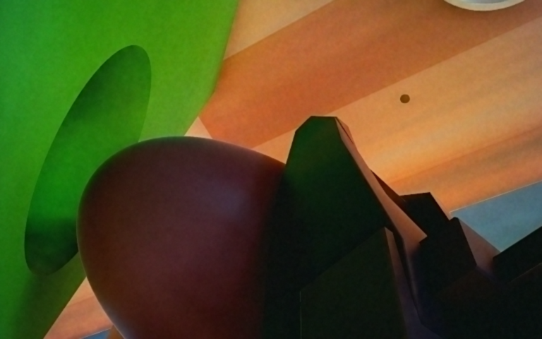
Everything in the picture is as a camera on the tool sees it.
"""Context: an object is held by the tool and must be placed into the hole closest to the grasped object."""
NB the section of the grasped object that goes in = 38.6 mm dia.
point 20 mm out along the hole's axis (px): (206, 206)

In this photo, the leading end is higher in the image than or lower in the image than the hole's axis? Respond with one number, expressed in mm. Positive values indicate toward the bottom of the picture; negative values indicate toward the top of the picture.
2.0
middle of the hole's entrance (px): (97, 161)
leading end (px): (93, 173)

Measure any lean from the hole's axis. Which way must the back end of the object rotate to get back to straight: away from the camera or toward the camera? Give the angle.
Toward the camera, 14°
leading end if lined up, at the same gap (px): (113, 168)

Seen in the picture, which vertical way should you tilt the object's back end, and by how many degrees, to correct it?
Up, 12°
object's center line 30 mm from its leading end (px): (250, 280)

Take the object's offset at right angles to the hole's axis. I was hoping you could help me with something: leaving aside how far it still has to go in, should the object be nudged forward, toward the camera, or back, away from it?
back

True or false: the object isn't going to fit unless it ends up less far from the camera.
False
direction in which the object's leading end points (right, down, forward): [-0.79, -0.58, -0.20]
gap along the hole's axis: 3.1 mm
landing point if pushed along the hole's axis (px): (74, 165)
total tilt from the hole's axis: 19 degrees
